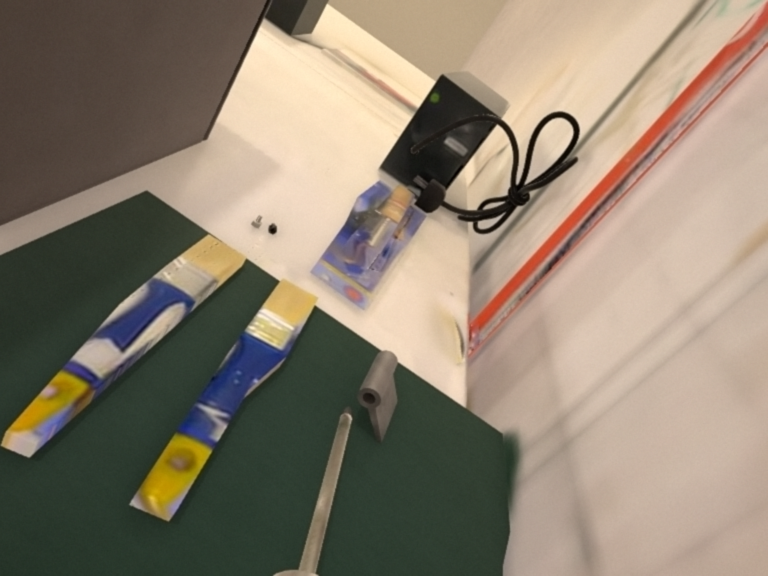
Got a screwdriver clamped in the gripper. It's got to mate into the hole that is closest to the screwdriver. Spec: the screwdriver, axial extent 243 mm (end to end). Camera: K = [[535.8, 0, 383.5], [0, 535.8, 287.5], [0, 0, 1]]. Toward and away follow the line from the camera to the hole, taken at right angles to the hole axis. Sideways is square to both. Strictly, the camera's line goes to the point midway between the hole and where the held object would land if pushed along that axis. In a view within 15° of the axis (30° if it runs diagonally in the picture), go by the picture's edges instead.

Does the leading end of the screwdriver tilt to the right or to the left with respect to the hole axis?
Left
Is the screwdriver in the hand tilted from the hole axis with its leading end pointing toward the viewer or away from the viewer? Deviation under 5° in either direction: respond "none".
Away
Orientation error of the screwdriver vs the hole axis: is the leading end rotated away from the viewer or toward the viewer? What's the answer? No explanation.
Away
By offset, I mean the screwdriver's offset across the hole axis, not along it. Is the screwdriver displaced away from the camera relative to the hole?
No
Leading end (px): [348, 408]
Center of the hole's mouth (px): [369, 398]
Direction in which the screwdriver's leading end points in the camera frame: [0.06, -0.33, 0.94]
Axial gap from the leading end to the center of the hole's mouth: 17.6 mm
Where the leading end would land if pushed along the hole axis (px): [357, 390]
